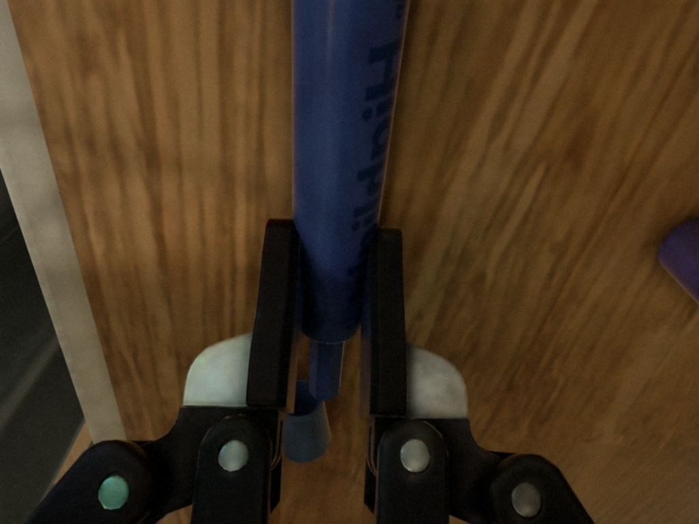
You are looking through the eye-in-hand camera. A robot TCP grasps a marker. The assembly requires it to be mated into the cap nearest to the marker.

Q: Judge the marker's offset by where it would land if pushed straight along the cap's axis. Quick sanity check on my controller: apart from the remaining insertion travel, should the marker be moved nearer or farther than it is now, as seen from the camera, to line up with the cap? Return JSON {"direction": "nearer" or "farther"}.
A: {"direction": "farther"}
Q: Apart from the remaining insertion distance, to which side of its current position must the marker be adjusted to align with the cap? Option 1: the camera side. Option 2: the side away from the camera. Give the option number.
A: 2
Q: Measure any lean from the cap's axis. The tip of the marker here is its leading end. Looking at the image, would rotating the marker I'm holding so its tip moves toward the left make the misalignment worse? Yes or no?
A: Yes
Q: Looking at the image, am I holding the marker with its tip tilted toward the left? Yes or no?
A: Yes
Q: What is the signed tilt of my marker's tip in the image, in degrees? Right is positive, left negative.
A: -4°
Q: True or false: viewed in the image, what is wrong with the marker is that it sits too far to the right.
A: True
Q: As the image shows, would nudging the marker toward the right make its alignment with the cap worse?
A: Yes
